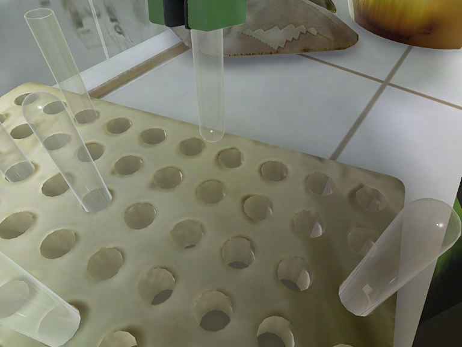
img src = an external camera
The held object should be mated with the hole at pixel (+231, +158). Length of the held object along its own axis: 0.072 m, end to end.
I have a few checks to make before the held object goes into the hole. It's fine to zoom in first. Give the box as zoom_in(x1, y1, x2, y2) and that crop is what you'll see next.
zoom_in(150, 50, 300, 200)
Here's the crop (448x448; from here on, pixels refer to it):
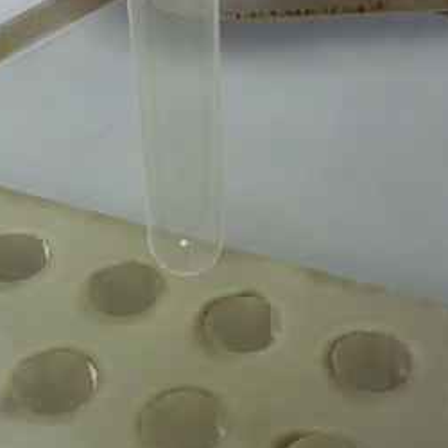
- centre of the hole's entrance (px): (243, 323)
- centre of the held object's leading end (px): (187, 269)
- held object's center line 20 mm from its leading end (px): (181, 150)
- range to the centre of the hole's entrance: 13.8 cm
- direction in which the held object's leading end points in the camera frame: [0.01, 0.75, 0.66]
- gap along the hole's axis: 7.5 mm
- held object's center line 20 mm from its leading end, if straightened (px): (181, 161)
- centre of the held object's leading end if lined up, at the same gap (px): (243, 289)
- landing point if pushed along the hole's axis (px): (189, 303)

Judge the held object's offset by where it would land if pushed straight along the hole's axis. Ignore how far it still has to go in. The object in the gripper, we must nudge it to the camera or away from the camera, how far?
To the camera, 4.7 mm.

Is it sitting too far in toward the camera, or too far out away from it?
Too far out away from it

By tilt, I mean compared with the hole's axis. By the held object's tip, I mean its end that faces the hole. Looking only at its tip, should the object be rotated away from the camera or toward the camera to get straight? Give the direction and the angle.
Away from the camera, 8°

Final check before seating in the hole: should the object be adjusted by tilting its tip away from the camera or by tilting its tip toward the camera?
It should be adjusted by tilting its tip 8° away from the camera.

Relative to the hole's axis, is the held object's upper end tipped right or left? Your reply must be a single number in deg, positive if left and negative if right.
0
